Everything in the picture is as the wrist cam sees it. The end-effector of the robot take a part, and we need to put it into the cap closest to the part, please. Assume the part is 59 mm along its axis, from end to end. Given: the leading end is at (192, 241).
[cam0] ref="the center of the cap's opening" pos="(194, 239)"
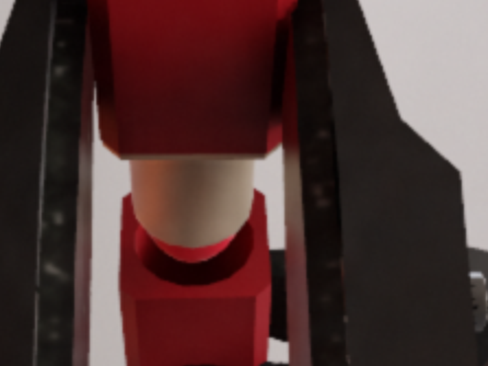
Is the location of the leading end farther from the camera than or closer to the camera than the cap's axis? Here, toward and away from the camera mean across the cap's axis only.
Closer

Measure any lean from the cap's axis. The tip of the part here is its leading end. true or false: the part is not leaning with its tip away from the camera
false

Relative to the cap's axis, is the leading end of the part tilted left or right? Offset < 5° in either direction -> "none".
none
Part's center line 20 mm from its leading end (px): (192, 145)
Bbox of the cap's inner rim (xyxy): [134, 196, 253, 286]
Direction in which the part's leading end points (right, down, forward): [-0.05, 0.62, 0.79]
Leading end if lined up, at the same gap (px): (194, 221)
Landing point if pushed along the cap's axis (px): (192, 259)
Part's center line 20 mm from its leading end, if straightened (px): (189, 135)
